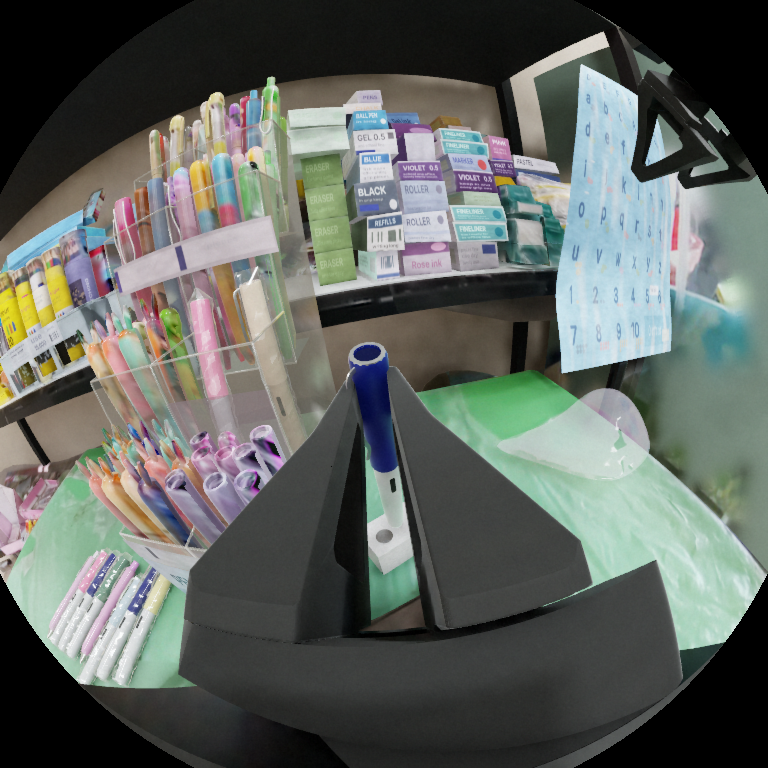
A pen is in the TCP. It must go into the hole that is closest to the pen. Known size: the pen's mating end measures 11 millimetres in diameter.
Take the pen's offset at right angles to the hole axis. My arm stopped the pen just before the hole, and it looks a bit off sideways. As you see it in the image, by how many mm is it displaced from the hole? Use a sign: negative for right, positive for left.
-9.5 mm
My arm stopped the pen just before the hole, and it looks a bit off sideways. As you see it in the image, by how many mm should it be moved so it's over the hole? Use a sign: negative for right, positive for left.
+9.5 mm
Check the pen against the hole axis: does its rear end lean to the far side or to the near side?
Near side
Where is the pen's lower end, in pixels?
[395, 522]
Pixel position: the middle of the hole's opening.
[384, 536]
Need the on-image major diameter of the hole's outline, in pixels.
17
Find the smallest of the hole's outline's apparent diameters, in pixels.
14
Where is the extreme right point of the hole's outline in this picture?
[392, 534]
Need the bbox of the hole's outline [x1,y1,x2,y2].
[375, 529, 393, 543]
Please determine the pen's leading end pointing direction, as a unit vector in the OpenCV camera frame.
[0.09, 0.73, 0.68]
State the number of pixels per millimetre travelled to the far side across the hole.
1.2
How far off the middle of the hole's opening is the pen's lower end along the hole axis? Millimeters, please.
16.9 mm
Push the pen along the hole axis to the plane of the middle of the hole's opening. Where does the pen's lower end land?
[397, 535]
